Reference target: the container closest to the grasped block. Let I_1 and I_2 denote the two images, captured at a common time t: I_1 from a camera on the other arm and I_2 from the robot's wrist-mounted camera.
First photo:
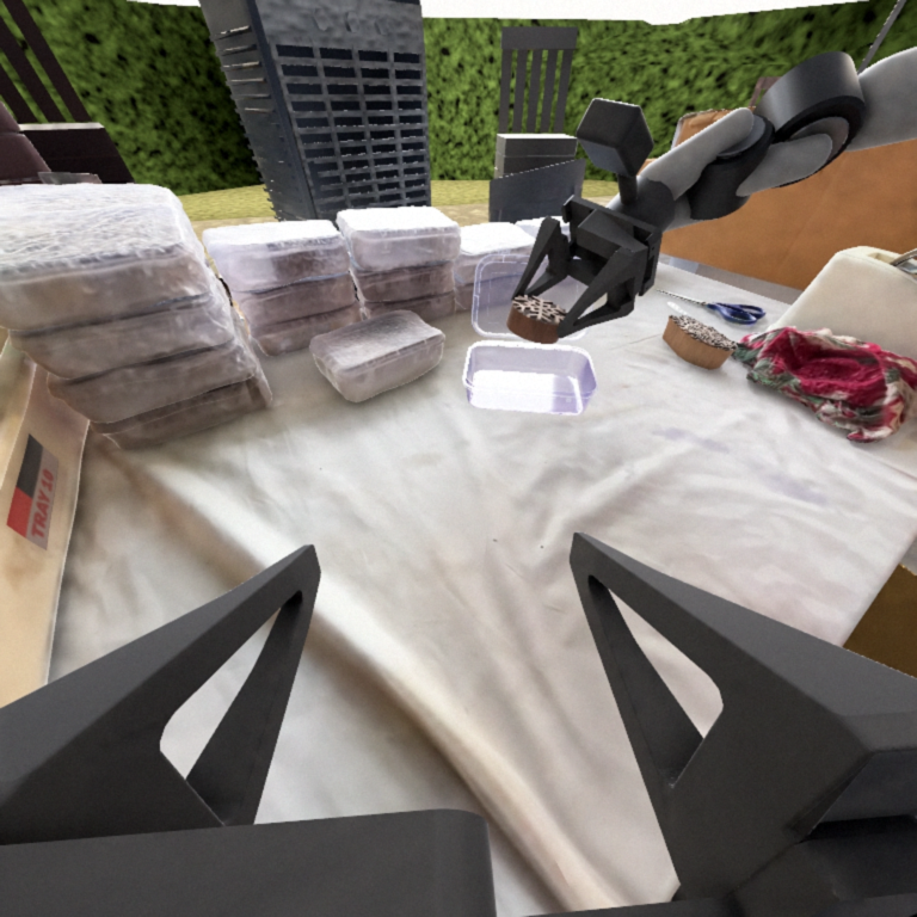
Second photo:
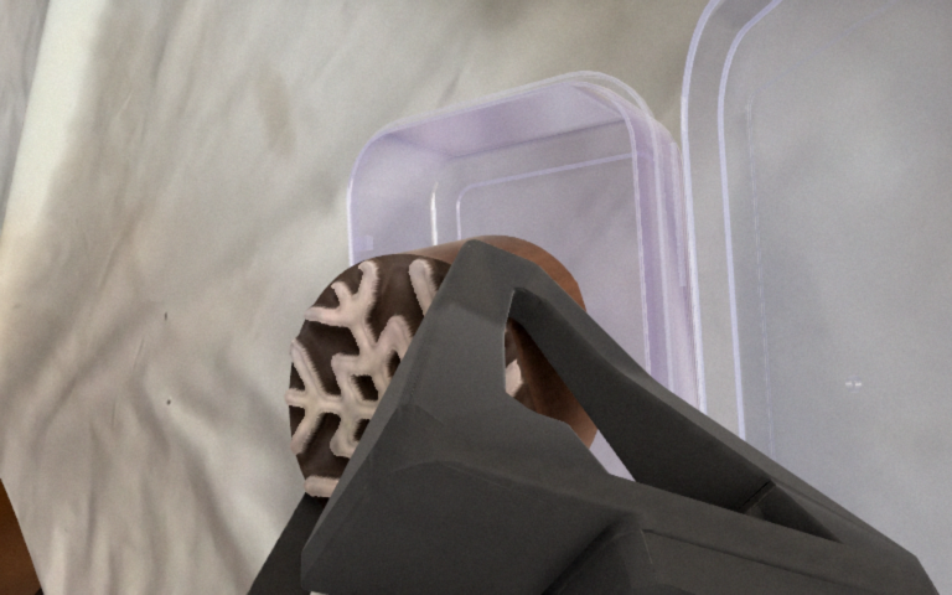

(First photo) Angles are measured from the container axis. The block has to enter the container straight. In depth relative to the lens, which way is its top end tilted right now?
Away from the lens
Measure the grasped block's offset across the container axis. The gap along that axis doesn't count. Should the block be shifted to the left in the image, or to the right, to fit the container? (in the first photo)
It should be shifted to the right.
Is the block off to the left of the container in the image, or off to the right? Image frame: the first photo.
It's off to the left.
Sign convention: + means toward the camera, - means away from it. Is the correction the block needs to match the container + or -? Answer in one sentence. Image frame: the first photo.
The correction is +.
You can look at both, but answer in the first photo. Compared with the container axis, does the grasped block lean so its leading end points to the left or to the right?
Left
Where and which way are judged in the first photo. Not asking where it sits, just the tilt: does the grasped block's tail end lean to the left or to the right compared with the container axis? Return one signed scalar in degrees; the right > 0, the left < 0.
+8
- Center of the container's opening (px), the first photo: x=529, y=364
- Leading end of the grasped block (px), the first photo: x=531, y=330
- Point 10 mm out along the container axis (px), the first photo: x=531, y=356
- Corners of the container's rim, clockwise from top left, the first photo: x=472, y=340, x=586, y=347, x=599, y=394, x=464, y=384
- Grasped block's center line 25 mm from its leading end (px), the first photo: x=539, y=306
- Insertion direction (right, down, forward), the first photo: [0.00, 0.67, 0.75]
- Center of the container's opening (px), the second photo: x=483, y=377
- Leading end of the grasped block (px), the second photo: x=483, y=376
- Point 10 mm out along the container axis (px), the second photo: x=457, y=380
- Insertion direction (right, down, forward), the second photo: [0.61, 0.00, 0.79]
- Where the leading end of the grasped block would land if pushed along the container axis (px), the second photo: x=556, y=367
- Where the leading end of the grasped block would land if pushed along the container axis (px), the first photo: x=527, y=354
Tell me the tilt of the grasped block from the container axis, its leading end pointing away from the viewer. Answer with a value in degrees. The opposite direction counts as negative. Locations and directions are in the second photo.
+2
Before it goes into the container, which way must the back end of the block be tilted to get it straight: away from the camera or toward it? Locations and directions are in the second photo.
The back end must be tilted 2° away from the camera.
